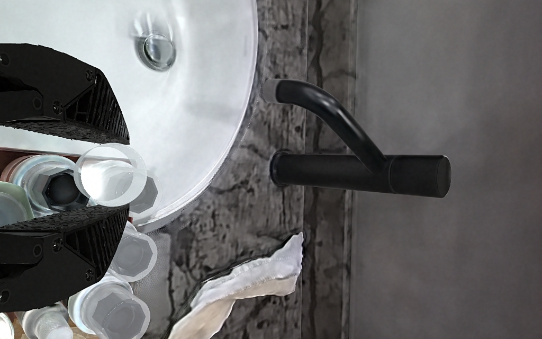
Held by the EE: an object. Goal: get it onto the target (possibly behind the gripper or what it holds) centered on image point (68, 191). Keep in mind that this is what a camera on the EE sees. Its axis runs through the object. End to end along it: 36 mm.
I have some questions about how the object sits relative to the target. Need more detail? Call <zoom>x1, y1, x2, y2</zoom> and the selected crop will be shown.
<zoom>0, 70, 170, 240</zoom>
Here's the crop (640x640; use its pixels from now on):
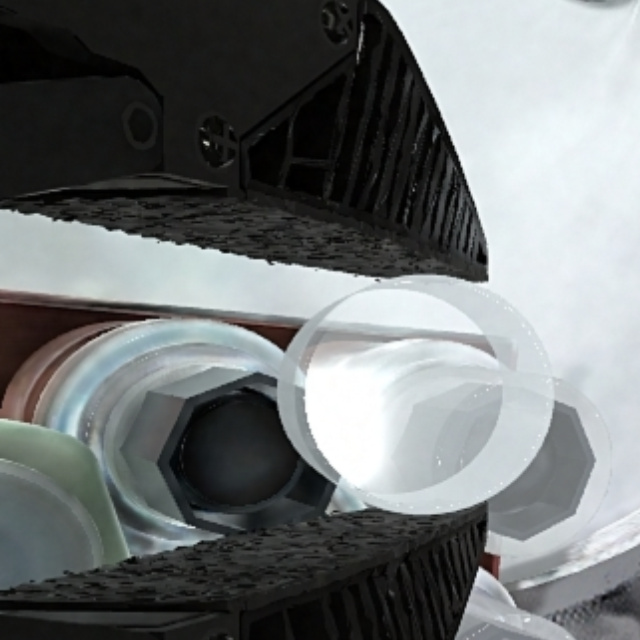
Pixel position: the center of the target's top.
(257, 459)
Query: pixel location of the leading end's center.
(394, 391)
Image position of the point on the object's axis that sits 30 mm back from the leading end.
(424, 394)
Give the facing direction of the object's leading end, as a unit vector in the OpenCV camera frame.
[-0.54, 0.00, 0.84]
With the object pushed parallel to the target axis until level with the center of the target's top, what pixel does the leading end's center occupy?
(368, 388)
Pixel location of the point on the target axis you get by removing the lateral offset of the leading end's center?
(279, 465)
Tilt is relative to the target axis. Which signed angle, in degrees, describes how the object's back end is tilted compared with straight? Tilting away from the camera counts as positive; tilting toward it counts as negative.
-12.1°
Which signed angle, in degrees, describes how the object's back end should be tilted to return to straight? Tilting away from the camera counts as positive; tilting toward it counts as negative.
+12.1°
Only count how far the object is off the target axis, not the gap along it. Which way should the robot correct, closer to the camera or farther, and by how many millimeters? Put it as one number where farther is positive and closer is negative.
-13 mm
